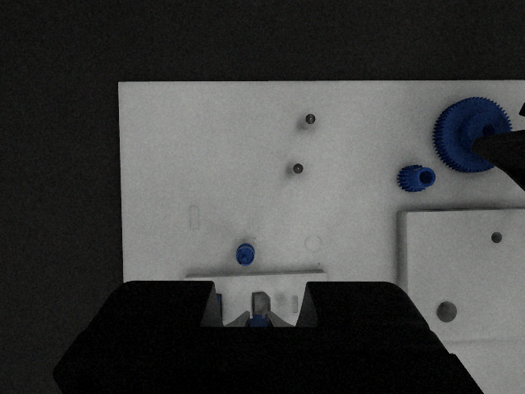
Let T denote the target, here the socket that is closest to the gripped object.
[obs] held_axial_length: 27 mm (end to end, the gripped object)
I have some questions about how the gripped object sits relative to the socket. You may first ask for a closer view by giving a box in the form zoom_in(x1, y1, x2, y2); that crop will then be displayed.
zoom_in(200, 270, 300, 370)
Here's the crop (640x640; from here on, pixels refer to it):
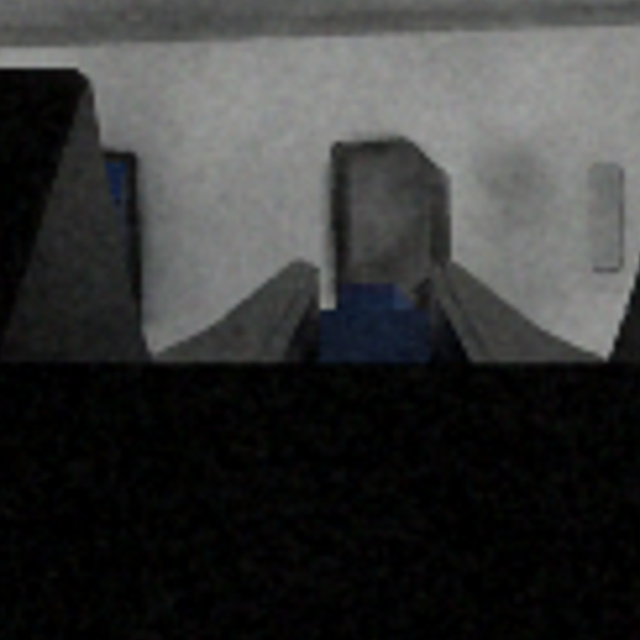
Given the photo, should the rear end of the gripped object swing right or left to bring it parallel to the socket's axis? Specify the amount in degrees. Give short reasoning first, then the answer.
Leading end at (376, 363)
10 mm back along its center line: (376, 413)
If it were straight, that would be at (379, 416)
The difference has a component of 2.4 px left
At about 10.02 px/mm, that's 2.4 / 10.02 = 0.2 mm
Its rear end leans asin(0.2 / 10) = 1° that way, so its leading end points right
=> right, 1 degree
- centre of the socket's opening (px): (391, 231)
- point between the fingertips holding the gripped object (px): (366, 299)
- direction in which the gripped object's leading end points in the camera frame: [-0.02, 0.02, 1.00]
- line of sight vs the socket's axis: 24 degrees
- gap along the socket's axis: 30.9 mm
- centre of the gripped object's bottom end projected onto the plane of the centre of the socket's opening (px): (370, 232)
